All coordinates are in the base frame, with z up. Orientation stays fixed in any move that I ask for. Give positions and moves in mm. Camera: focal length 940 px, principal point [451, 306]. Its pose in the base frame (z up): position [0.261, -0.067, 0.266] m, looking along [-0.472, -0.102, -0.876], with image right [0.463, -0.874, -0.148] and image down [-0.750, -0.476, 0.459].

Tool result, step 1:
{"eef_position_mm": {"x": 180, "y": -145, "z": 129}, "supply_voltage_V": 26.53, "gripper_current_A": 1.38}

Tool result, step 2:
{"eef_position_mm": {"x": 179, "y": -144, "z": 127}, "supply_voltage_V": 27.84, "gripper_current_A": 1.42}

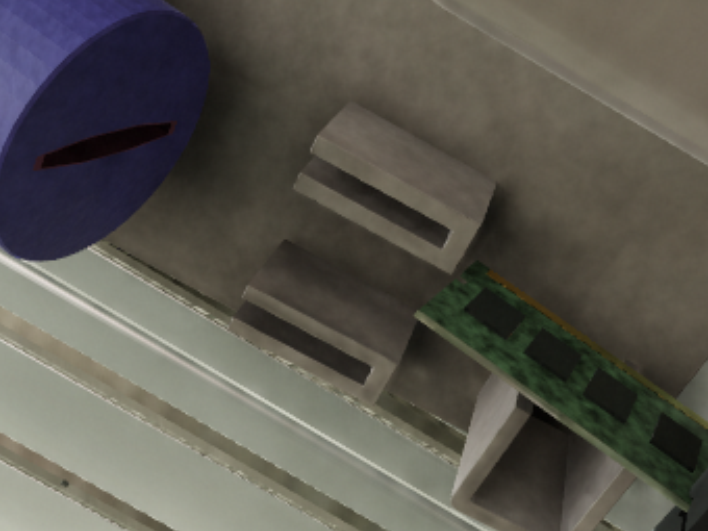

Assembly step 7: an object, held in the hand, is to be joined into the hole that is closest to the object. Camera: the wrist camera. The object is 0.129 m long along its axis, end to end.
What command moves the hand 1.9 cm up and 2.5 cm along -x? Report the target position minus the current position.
{"x": -25, "y": 0, "z": 19}
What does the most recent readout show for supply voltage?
27.84 V
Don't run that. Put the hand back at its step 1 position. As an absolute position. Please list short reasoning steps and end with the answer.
Now at {"x": 179, "y": -144, "z": 127}
Move by {"x": 1, "y": -1, "z": 2}
x: 179 + 1 = 180
y: -144 - 1 = -145
z: 127 + 2 = 129
Final answer: {"x": 180, "y": -145, "z": 129}
